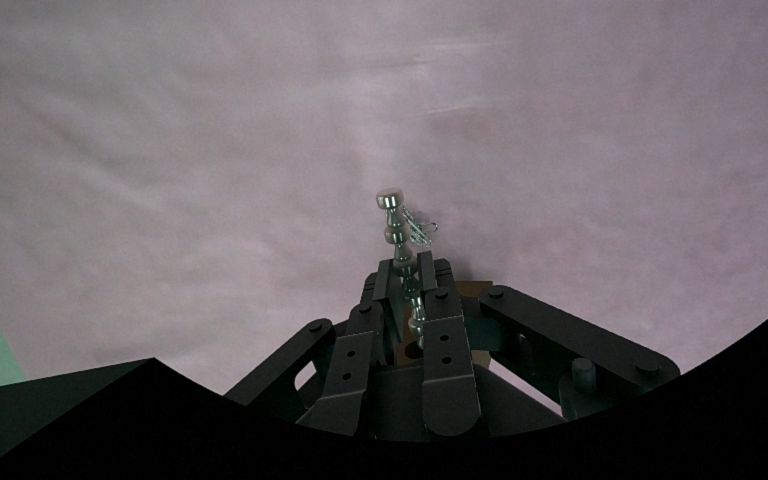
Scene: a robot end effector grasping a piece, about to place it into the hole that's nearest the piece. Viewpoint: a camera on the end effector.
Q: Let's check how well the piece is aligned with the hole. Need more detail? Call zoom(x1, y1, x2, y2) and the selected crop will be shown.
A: zoom(380, 280, 490, 390)
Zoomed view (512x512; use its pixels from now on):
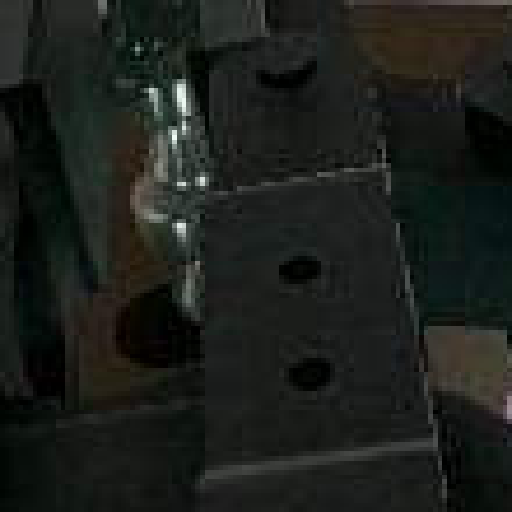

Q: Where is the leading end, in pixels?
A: (218, 303)

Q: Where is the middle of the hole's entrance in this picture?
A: (174, 322)

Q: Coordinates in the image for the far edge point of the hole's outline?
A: (163, 283)

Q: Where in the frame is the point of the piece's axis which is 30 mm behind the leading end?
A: (155, 70)

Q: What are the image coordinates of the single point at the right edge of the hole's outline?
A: (236, 305)

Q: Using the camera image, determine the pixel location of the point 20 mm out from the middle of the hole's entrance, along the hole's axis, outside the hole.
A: (131, 175)

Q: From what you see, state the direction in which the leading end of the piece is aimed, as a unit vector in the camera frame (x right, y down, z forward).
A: [0.26, 0.89, 0.37]

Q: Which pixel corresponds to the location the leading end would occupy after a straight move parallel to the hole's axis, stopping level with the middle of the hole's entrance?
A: (224, 324)

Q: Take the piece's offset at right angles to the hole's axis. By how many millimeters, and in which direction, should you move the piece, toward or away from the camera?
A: 2 mm away from the camera

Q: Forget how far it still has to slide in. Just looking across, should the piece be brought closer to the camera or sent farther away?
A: farther away

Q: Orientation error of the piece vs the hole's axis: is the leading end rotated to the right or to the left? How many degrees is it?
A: 0°

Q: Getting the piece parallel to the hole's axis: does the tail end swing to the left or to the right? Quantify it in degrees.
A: 0°
